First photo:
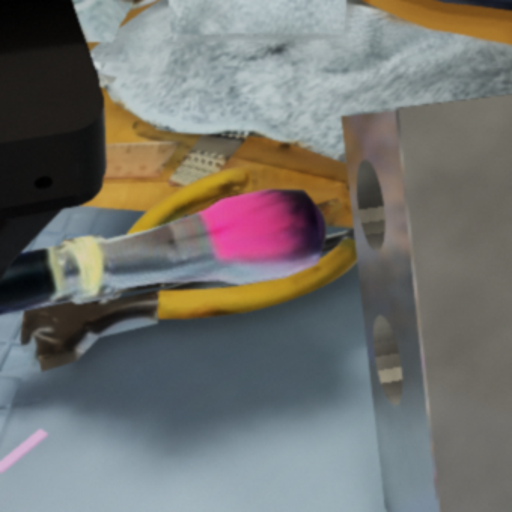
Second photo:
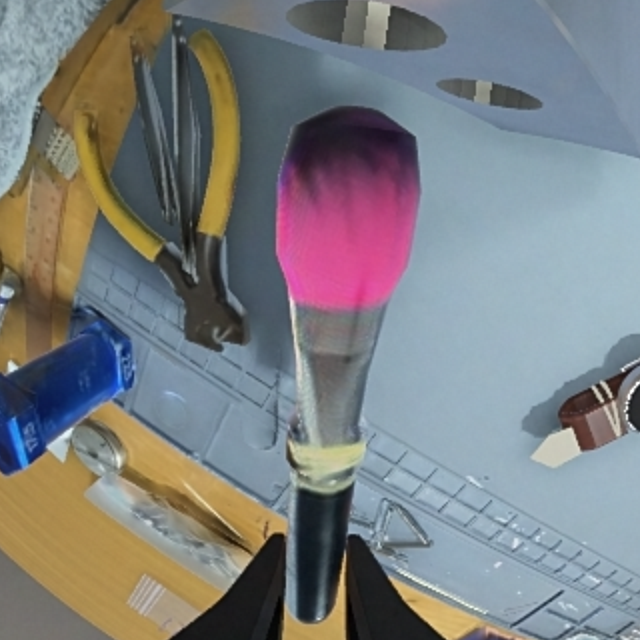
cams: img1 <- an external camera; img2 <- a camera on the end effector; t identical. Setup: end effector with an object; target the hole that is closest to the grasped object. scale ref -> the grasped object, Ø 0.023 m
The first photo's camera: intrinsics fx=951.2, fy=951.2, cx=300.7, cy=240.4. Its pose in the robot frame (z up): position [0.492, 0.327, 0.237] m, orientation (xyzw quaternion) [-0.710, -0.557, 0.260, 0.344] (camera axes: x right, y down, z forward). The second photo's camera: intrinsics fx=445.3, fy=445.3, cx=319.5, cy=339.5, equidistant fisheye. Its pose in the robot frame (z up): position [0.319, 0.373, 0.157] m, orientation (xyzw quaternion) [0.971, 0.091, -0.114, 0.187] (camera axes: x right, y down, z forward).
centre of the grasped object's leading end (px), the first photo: x=321, y=224
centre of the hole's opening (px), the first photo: x=370, y=205
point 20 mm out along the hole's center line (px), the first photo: x=295, y=216
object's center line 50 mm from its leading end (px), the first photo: x=129, y=260
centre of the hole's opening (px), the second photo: x=366, y=28
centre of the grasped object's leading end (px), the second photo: x=355, y=109
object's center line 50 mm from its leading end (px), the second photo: x=331, y=392
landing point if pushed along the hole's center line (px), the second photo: x=366, y=36
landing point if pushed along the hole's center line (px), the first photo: x=368, y=218
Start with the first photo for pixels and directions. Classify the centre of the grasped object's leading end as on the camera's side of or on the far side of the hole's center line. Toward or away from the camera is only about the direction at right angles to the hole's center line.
far side
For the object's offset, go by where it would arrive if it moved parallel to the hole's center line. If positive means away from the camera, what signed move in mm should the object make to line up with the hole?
-3.5 mm
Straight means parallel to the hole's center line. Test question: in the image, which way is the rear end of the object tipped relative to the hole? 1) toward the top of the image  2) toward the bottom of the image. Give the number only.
2
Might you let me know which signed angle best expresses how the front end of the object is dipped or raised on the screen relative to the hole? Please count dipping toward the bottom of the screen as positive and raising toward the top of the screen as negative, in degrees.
-2.4°
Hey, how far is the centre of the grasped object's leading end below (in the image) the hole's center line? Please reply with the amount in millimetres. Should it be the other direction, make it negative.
3.1
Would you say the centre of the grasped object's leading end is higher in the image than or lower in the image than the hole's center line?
lower
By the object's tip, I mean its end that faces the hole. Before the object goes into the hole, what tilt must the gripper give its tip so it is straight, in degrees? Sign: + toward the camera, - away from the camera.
+2.8°
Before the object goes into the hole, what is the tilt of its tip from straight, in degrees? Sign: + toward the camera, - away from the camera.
-2.8°
